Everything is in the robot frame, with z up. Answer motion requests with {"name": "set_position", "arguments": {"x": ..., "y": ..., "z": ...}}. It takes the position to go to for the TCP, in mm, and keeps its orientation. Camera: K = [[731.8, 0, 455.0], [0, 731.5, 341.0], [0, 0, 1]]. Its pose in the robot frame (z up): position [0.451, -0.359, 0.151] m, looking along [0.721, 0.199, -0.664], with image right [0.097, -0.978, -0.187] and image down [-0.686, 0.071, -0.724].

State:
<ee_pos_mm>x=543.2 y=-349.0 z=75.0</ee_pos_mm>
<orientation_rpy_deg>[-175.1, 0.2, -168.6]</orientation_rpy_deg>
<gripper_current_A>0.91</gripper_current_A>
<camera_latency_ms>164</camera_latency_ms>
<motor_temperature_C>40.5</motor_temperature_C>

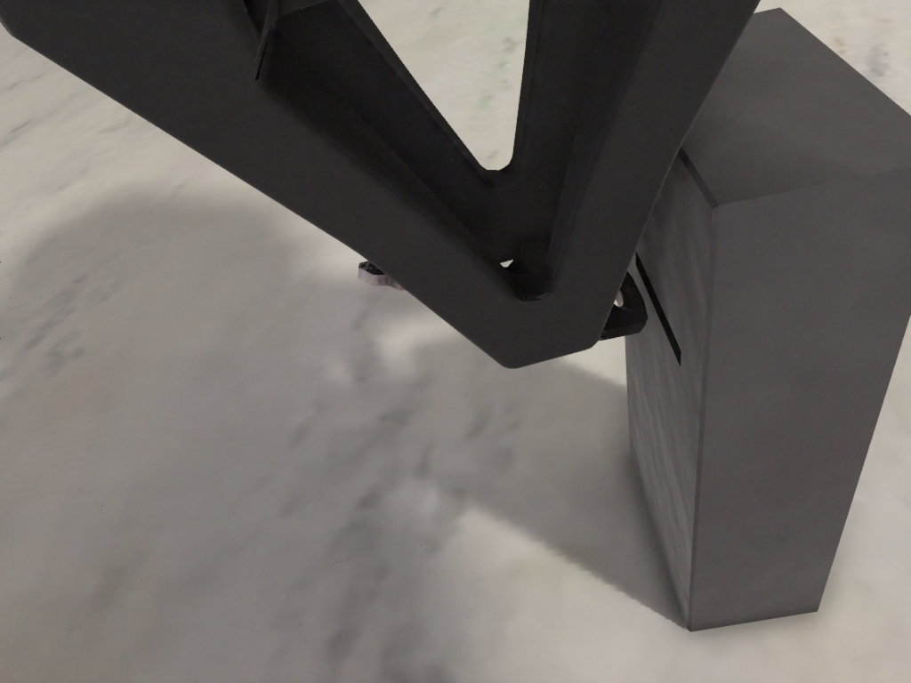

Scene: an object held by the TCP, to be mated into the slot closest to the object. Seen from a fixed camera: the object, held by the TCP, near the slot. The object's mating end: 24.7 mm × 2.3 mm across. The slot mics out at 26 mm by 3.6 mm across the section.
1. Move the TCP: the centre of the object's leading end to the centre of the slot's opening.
{"name": "set_position", "arguments": {"x": 541.0, "y": -351.8, "z": 74.6}}
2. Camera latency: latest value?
164 ms
